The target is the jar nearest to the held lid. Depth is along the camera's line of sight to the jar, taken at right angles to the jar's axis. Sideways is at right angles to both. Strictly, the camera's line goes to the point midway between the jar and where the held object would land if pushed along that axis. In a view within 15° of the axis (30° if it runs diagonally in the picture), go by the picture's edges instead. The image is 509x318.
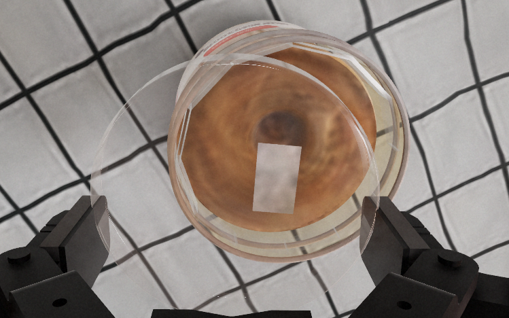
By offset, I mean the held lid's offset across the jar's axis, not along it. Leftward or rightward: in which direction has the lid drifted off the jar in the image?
Leftward

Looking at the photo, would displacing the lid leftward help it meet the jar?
No

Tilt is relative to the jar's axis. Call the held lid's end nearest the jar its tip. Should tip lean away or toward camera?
toward

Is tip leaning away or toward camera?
away

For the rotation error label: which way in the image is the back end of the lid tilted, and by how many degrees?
Left, 5.6°
